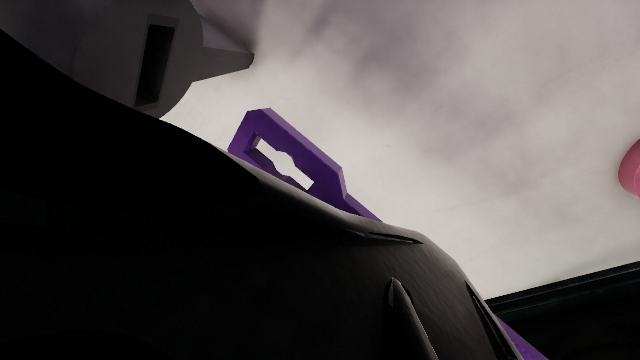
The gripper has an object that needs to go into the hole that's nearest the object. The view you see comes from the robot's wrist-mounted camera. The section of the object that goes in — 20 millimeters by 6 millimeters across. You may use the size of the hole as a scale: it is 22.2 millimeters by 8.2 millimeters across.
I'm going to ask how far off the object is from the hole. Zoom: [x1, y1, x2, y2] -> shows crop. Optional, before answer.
[90, 0, 440, 350]
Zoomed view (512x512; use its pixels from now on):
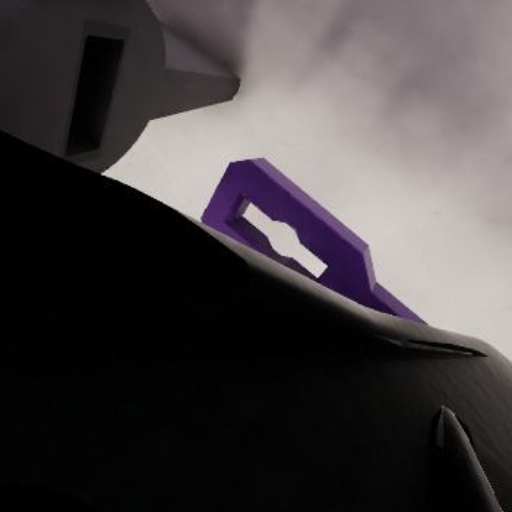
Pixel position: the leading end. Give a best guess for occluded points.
(222, 189)
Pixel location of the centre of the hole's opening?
(93, 100)
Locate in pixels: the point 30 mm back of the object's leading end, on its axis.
(336, 283)
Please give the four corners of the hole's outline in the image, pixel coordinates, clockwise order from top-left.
(86, 34), (124, 40), (99, 149), (64, 157)
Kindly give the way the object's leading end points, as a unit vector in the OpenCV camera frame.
[-0.77, -0.64, -0.01]
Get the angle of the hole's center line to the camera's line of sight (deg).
57°
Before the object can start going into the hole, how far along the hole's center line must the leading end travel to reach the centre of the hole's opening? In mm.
25.7 mm
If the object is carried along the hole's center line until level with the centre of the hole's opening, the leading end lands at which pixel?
(104, 111)
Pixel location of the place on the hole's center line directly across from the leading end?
(219, 184)
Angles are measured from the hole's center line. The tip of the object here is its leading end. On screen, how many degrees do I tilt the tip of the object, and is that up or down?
6°, down
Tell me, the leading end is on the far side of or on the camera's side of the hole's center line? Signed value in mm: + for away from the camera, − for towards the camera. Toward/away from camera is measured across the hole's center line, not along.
+3.9
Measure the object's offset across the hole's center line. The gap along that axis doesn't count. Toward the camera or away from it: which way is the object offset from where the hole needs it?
Away
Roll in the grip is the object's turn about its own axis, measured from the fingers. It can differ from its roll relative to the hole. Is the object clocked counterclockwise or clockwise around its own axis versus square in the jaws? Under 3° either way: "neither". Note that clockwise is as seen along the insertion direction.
neither
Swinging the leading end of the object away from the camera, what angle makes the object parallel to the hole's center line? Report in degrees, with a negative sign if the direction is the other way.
-9
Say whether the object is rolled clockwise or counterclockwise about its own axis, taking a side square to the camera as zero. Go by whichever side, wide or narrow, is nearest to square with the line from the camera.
counterclockwise
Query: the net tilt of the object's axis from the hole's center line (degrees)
11°
